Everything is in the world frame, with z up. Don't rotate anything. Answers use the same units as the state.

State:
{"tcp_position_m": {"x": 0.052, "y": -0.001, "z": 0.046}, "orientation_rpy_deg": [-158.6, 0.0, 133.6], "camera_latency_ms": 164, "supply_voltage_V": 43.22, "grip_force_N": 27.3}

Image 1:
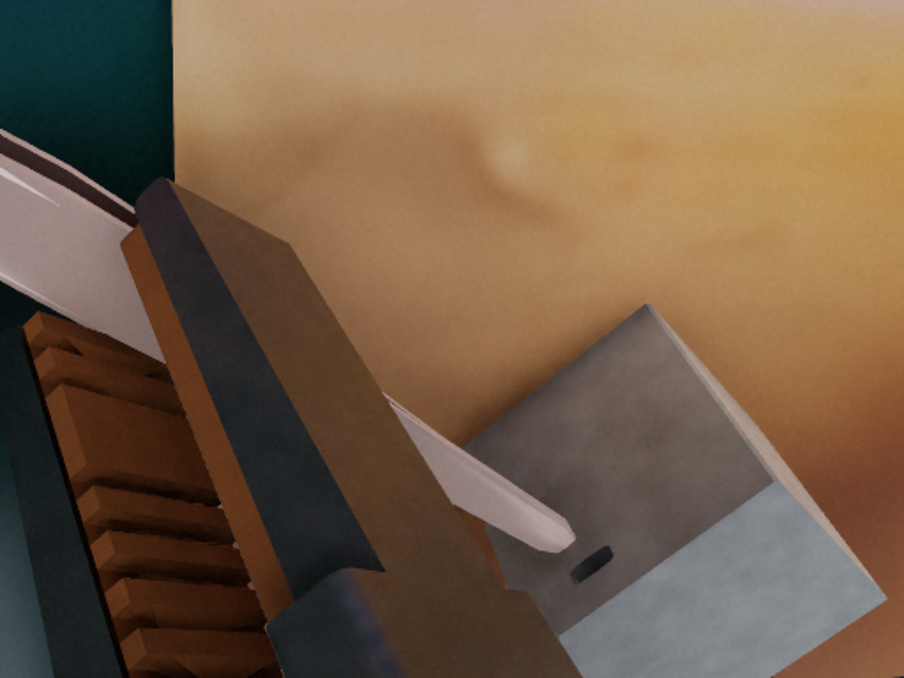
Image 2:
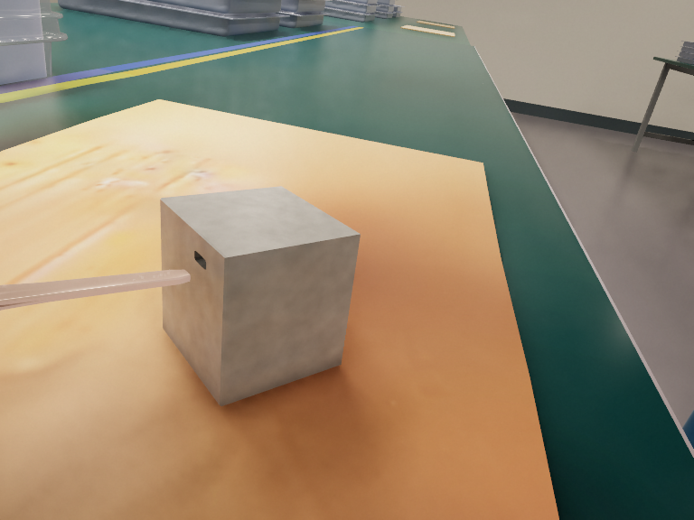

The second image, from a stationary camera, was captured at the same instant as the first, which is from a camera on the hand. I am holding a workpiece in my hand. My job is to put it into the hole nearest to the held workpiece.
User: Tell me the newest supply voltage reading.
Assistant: 43.22 V
